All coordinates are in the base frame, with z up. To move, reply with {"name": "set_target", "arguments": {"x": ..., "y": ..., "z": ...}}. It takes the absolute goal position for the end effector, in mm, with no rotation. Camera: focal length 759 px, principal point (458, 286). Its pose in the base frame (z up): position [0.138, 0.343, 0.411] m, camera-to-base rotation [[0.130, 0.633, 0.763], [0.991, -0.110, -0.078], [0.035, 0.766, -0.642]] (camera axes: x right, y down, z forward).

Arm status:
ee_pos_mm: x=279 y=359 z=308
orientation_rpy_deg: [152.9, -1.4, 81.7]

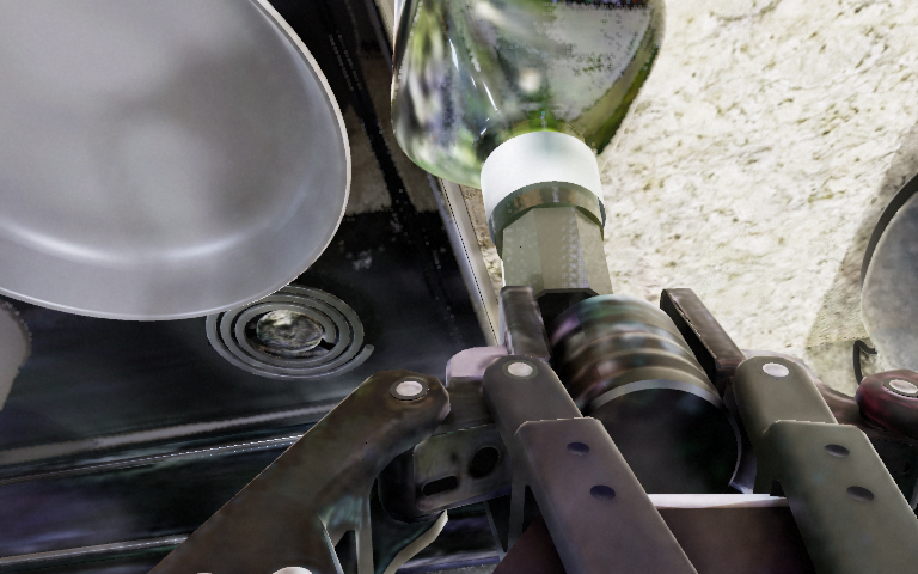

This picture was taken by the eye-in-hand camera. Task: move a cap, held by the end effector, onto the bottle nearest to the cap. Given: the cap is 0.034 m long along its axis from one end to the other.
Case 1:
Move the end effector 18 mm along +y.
{"name": "set_target", "arguments": {"x": 279, "y": 377, "z": 308}}

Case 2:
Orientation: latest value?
[152.9, -1.4, 81.7]
